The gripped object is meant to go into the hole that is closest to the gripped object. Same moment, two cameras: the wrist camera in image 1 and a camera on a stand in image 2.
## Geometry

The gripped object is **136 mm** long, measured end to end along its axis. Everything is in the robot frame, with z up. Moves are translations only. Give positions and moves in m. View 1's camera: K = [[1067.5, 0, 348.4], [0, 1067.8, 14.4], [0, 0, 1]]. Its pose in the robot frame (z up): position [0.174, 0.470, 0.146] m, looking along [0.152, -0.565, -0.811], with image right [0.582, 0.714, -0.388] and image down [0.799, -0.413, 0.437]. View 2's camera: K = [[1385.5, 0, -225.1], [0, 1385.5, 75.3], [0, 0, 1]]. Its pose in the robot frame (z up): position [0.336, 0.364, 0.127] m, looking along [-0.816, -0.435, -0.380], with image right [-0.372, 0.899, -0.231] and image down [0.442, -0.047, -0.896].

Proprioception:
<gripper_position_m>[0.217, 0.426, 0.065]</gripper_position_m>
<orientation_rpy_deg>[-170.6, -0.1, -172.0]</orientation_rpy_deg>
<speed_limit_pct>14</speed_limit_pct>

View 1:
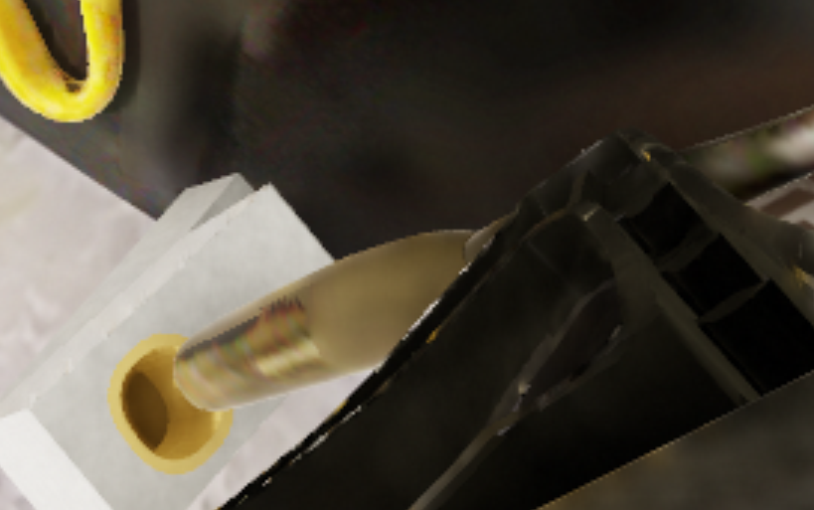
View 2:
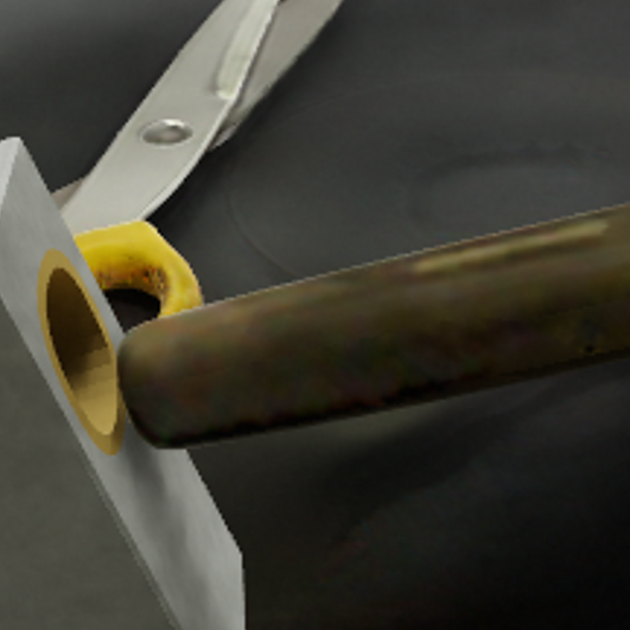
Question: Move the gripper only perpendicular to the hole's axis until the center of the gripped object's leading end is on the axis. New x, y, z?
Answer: [0.217, 0.424, 0.071]
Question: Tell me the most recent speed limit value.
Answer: 14%
